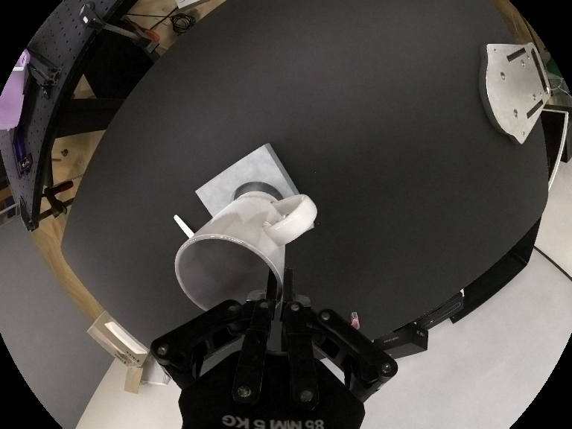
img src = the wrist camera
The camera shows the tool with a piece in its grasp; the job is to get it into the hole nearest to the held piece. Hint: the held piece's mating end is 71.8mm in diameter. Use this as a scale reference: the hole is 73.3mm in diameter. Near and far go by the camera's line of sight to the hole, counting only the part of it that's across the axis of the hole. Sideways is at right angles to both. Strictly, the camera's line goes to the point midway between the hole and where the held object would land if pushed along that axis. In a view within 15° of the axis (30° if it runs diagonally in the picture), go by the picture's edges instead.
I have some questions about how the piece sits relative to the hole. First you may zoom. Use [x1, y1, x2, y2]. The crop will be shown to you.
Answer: [190, 160, 340, 310]
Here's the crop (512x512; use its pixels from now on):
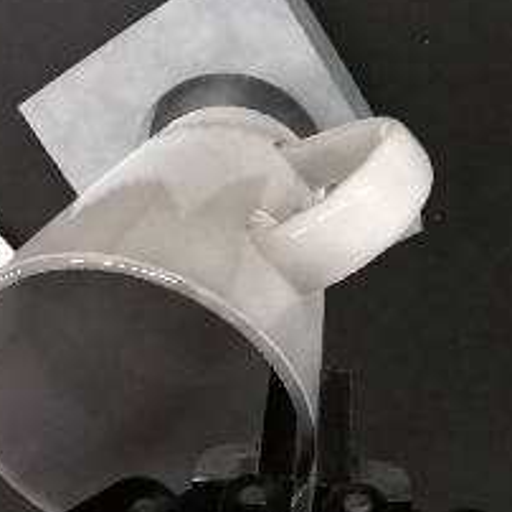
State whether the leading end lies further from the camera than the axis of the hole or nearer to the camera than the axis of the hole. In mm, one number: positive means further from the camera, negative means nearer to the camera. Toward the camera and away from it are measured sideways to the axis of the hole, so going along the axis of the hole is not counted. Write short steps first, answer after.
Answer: Leading end at (231, 195), hole at (229, 170)
Gap along the axis ≈ 3.1 mm
Pushed straight in, it lands at (233, 191)
Its miss has a component of 17.4 px further from the camera
Scale that way ≈ 2.47 px/mm
Offset = 17.4 / 2.47 = 7.0 mm
Answer: 7.0
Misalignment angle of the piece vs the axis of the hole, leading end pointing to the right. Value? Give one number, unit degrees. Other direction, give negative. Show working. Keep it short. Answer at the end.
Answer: Leading end at (231, 195)
50 mm back along its center line: (199, 259)
If it were straight, that would be at (201, 260)
The difference has a component of 2.0 px to the left
At about 3.27 px/mm, that's 2.0 / 3.27 = 0.6 mm
Its back end leans asin(0.6 / 50) = 1° that way, so its leading end points to the right
Answer: 1
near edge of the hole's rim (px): (272, 83)
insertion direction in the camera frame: [0.07, -0.38, 0.92]
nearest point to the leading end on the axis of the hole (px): (227, 173)
